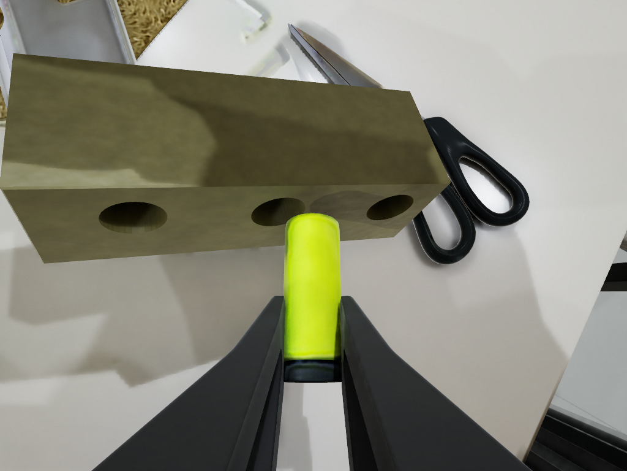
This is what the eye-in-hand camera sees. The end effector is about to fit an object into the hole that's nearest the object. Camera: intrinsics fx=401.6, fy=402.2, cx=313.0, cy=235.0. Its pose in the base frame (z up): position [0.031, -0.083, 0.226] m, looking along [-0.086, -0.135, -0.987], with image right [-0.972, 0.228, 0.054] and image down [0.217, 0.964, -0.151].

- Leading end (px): [312, 222]
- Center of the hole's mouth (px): [278, 212]
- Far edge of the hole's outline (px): [282, 224]
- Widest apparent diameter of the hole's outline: 55 px
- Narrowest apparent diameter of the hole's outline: 26 px
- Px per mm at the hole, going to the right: 3.0
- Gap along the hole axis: 8.6 mm
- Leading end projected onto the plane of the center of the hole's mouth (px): [306, 199]
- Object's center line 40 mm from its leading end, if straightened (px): [345, 346]
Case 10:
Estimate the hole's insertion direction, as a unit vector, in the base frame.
[0.00, -0.96, -0.28]
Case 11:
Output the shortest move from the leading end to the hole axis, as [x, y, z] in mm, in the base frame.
[9.8, 1.3, -4.4]
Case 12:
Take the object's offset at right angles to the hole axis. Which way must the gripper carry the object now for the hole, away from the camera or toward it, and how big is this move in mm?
Away from the camera, 4.0 mm.
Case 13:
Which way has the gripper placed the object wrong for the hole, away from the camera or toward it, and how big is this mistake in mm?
Toward the camera, 4.0 mm.
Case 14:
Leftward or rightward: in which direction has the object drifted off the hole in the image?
Rightward
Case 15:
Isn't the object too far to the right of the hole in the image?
Yes
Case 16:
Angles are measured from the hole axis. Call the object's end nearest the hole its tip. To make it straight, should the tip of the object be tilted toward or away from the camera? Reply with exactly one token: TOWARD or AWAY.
AWAY
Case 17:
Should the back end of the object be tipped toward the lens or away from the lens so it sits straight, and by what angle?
Toward the lens, 3°
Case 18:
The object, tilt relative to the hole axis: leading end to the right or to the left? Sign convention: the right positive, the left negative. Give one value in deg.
14
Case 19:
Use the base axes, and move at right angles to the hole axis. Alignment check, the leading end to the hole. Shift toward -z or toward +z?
-z
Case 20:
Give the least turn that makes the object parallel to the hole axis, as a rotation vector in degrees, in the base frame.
[4, -4, 13]
